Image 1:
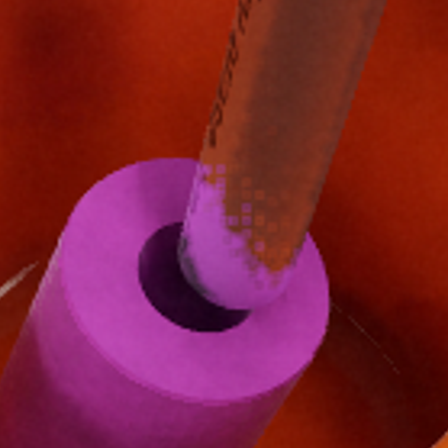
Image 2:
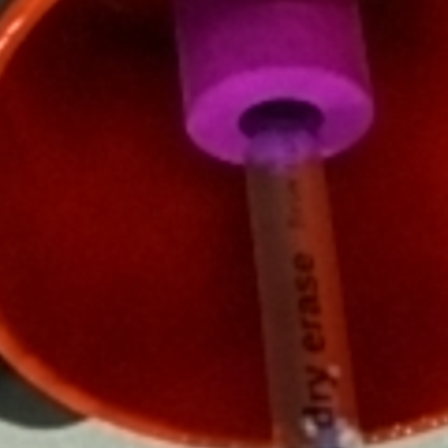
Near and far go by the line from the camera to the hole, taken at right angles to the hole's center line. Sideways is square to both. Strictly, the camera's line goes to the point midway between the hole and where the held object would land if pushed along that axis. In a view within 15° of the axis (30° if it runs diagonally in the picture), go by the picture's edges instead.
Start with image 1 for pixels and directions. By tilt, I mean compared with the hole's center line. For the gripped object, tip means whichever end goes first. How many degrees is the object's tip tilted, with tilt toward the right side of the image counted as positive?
6.4°
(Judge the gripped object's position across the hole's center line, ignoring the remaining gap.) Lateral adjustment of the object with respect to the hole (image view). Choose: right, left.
Left
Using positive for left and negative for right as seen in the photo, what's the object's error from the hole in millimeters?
-2.0 mm
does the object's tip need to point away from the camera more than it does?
no
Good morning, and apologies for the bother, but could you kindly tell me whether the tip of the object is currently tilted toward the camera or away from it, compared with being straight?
Away
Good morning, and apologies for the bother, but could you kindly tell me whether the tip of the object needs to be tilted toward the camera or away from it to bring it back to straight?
Toward
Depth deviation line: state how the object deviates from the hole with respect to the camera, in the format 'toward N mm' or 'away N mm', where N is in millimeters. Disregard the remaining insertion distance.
away 1.5 mm
